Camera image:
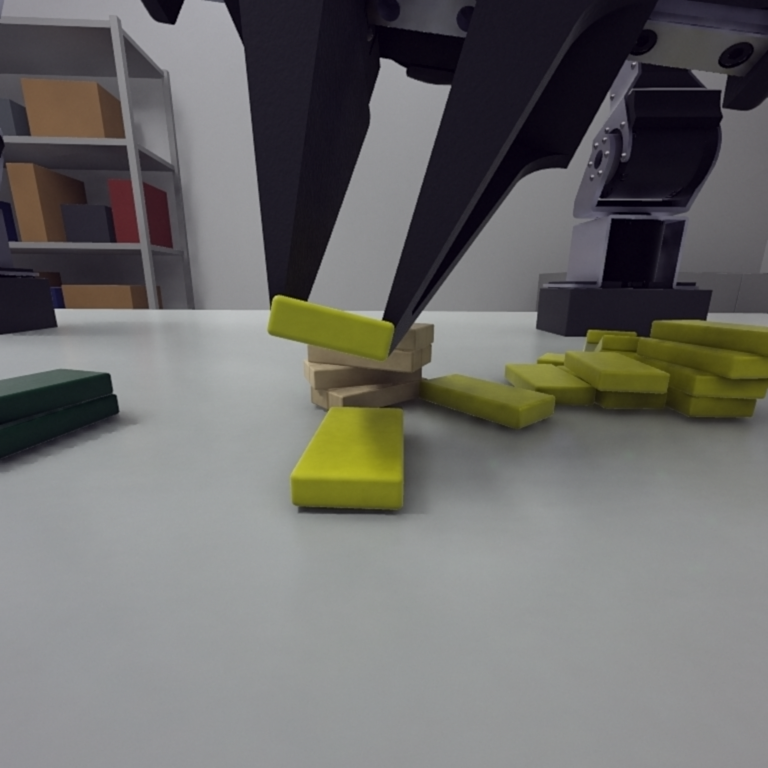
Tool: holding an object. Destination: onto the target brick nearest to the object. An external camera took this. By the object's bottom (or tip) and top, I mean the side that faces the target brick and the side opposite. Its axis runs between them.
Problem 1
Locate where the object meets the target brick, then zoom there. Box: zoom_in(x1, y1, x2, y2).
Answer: zoom_in(160, 280, 430, 550)
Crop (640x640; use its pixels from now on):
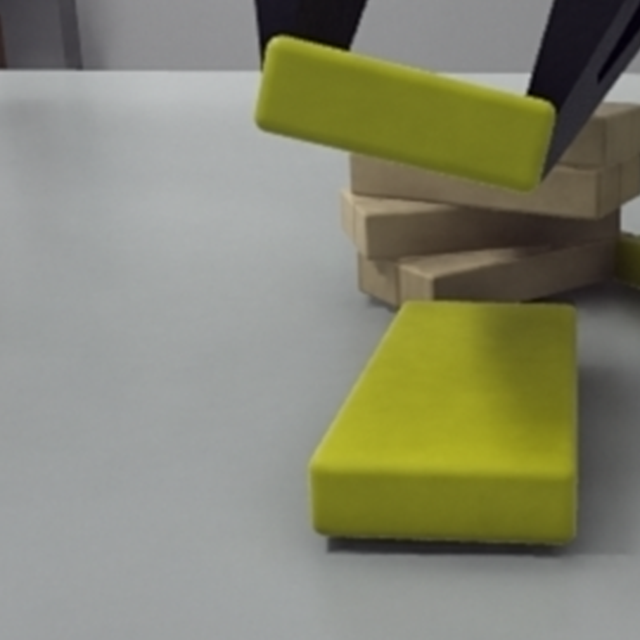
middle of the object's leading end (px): (413, 151)
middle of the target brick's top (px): (466, 364)
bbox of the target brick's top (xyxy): [293, 298, 580, 468]
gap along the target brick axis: 21.2 mm
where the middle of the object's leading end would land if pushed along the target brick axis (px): (418, 360)
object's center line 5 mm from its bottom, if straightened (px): (412, 98)
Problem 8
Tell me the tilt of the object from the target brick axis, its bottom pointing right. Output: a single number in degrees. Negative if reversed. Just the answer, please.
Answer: -14
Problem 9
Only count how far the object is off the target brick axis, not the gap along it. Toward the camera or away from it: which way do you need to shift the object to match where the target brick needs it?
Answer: Toward
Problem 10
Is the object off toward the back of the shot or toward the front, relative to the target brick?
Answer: Toward the back
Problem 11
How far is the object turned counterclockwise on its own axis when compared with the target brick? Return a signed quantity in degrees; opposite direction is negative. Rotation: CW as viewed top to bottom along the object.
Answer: 7
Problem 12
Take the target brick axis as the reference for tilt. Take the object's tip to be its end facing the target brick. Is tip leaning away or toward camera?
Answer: toward
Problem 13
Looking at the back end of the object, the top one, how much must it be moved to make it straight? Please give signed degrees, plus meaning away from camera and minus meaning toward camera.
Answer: -5°
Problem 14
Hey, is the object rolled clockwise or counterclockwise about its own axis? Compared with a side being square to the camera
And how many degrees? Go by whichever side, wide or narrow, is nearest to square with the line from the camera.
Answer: clockwise, 3 degrees
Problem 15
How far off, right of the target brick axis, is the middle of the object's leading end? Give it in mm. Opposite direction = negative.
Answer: -4.8
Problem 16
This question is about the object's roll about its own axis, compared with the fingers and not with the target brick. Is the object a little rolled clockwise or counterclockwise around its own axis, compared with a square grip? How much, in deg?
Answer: counterclockwise, 12 degrees
